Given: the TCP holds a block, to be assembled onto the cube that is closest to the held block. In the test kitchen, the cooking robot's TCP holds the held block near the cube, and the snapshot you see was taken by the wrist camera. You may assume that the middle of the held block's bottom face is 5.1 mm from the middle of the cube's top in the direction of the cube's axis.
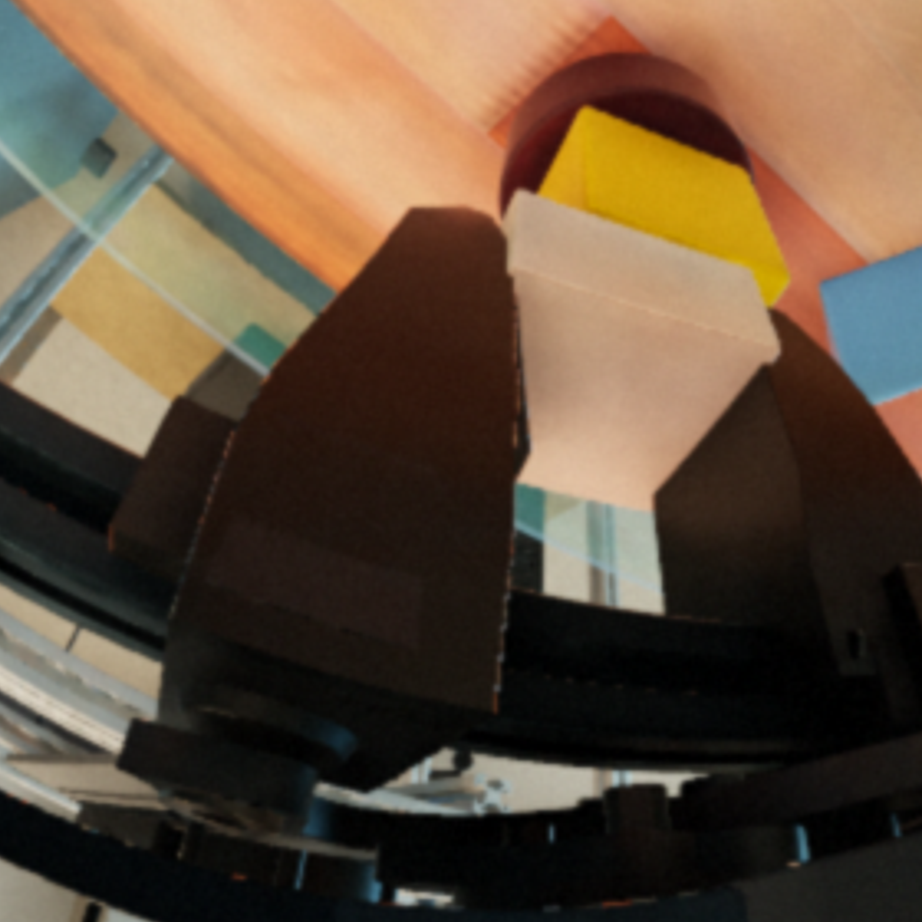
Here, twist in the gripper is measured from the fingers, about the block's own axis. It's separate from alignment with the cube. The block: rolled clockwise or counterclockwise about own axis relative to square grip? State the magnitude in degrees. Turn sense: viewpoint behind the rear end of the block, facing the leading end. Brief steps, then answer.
Across its leading end, its midline runs from (470, 285) to (694, 355)
Square in the fingers, that would run from (471, 283) to (692, 357)
So it's rolled about 1° counterclockwise
So: Counterclockwise, 1°
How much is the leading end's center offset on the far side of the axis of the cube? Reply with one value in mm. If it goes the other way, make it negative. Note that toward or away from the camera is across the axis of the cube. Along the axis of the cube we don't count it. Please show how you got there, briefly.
Leading end at (586, 324), cube at (642, 329)
Gap along the axis ≈ 5.1 mm
Pushed straight on, it lands at (585, 297)
Its miss has a component of 37.4 px to the near side
Scale that way ≈ 6.12 px/mm
Offset = 37.4 / 6.12 = 6.1 mm
So: -6.1
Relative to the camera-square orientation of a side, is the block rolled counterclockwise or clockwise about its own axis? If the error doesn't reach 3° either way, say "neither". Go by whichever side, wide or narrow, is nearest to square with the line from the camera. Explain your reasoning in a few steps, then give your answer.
Across its leading end, its midline runs from (470, 285) to (694, 355)
Square to the camera, that would run from (464, 329) to (708, 314)
So it's rolled about 27° clockwise
So: Clockwise
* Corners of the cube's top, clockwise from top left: (586, 203), (797, 278), (686, 425), (493, 370)
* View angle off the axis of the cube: 42°
